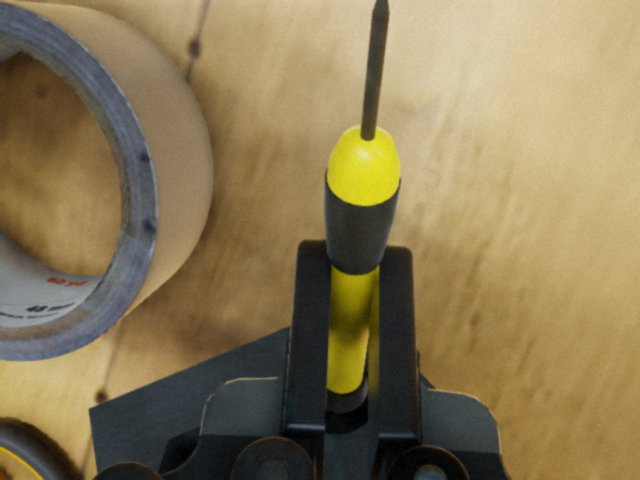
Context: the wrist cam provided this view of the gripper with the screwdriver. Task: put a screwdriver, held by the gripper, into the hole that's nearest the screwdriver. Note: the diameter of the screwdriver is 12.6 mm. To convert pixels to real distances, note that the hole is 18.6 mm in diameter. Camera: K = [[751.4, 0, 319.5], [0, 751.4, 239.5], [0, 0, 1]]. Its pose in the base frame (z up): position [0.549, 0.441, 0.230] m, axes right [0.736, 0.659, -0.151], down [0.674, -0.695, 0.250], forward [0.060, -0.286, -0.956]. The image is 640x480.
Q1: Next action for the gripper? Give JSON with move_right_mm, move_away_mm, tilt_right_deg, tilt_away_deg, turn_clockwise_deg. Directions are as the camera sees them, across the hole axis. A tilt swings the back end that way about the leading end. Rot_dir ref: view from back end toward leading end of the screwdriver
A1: {"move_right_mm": -0.5, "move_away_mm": 0.0, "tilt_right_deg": -11, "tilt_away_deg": 9, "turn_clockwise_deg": 0}

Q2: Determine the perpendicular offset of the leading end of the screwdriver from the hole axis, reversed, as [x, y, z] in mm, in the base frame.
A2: [-0.3, -0.4, 0.1]

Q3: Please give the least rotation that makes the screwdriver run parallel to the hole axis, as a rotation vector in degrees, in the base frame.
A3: [3, -9, 11]
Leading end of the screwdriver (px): (339, 391)
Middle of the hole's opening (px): (340, 398)
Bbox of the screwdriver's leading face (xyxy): [313, 368, 365, 415]
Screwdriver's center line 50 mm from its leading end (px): (352, 270)
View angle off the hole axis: 32°
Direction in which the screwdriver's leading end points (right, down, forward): [-0.03, 0.60, 0.80]
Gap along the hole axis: 3 mm
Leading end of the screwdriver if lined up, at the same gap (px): (337, 392)
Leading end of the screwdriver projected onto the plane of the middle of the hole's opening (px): (342, 397)
